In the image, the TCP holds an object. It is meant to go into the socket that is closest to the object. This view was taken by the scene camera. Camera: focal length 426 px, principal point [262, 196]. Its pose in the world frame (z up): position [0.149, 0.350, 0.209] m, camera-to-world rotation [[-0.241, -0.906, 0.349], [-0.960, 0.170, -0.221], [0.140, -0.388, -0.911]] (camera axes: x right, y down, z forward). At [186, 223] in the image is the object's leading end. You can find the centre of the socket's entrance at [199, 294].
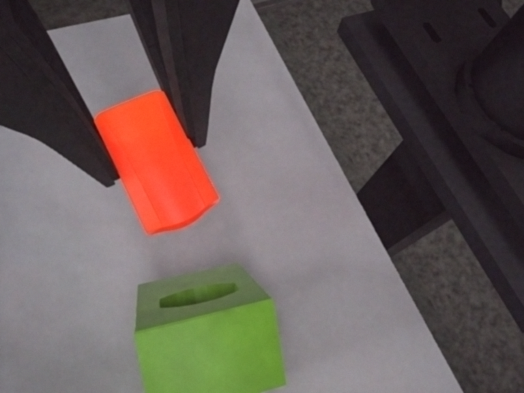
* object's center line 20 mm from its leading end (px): [158, 165]
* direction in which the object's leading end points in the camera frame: [0.46, 0.89, -0.09]
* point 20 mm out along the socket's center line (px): [188, 235]
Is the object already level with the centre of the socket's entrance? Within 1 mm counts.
no
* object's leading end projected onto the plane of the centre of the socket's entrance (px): [200, 303]
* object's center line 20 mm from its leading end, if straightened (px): [175, 157]
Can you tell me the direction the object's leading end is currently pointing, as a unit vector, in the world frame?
[-0.94, -0.27, -0.20]
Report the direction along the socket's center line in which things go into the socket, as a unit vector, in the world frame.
[-0.88, 0.00, -0.47]
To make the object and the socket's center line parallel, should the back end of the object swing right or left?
right
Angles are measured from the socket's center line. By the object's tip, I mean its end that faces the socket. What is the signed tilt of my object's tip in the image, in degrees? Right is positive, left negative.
16°
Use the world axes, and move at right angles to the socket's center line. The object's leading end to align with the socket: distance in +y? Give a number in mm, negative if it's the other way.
-0.3
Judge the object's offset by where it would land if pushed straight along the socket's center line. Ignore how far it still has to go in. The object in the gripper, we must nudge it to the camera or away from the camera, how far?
Away from the camera, 8.6 mm.
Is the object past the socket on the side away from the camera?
No
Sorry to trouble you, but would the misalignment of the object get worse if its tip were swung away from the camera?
No
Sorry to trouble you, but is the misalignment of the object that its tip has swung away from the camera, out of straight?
No
